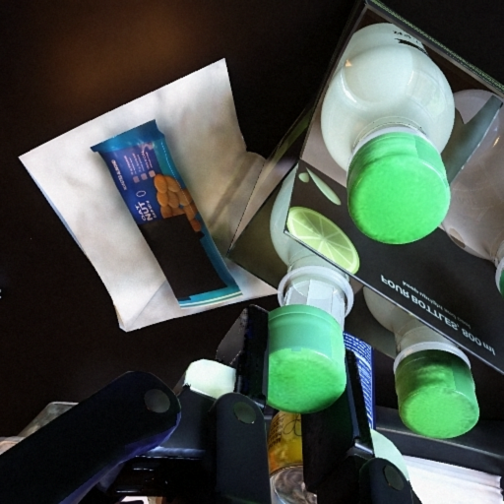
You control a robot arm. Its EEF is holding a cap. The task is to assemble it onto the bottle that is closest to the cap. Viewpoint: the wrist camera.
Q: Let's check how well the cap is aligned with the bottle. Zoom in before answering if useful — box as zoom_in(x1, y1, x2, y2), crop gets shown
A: zoom_in(190, 220, 400, 430)
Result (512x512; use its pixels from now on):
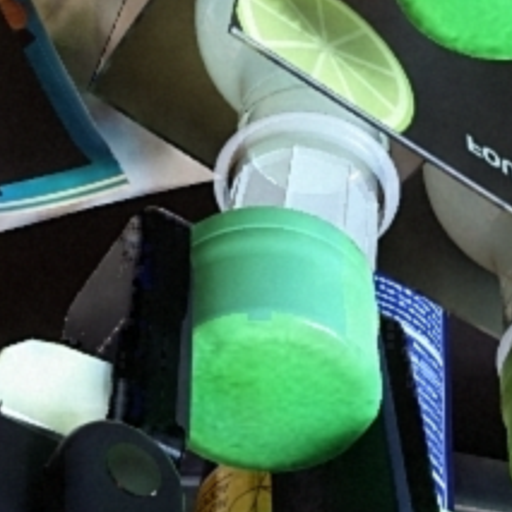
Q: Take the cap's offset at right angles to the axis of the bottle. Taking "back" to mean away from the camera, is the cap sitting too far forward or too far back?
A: too far forward
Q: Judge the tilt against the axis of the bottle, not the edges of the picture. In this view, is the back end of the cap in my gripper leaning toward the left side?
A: No
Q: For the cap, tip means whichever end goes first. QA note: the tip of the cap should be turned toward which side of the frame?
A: Right
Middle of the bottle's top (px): (293, 270)
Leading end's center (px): (264, 289)
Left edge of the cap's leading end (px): (157, 279)
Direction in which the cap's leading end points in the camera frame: [0.08, -0.53, 0.84]
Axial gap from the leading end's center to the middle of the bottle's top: 11 mm
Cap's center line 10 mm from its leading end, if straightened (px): (254, 349)
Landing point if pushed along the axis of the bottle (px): (274, 231)
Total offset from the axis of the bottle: 7 mm
